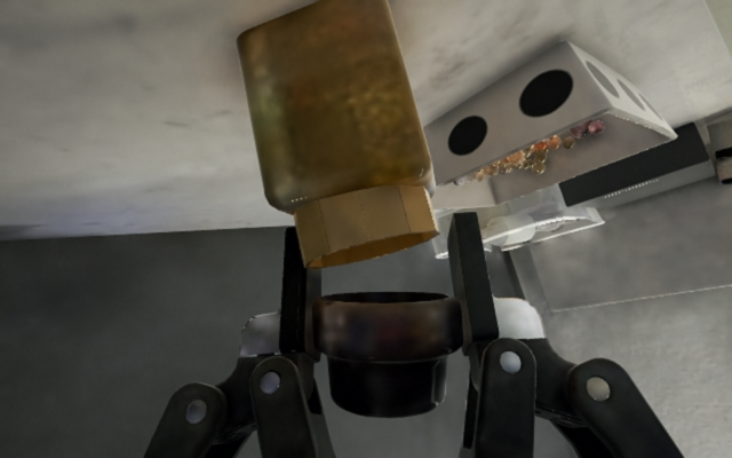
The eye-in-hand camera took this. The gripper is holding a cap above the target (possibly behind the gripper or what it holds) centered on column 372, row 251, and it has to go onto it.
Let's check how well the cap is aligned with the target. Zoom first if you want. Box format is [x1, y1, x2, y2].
[240, 160, 470, 390]
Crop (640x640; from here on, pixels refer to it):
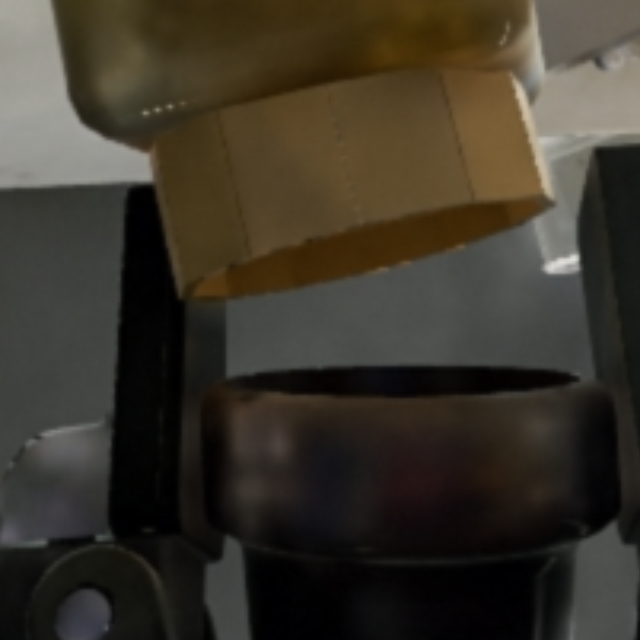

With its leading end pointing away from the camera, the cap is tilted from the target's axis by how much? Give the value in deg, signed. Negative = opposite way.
-5.5

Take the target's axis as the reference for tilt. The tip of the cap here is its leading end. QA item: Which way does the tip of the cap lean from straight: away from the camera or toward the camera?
The tip leans 5.5° toward the camera.

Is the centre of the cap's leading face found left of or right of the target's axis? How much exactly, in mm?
0 mm

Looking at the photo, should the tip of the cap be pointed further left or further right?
It should be pointed further left.

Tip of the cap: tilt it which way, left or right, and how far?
13.3° to the left

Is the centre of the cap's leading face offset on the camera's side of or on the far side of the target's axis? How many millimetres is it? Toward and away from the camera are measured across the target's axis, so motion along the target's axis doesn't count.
Hard to tell from this view: probably between 9 mm to the far side and 21 mm to the far side. I'd look again from closer, or from another side.
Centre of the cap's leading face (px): (403, 377)
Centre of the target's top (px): (368, 252)
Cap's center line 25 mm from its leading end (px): (407, 607)
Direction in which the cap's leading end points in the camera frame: [-0.01, -1.00, 0.08]
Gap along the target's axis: 13 mm
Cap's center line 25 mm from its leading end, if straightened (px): (461, 606)
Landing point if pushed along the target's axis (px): (376, 266)
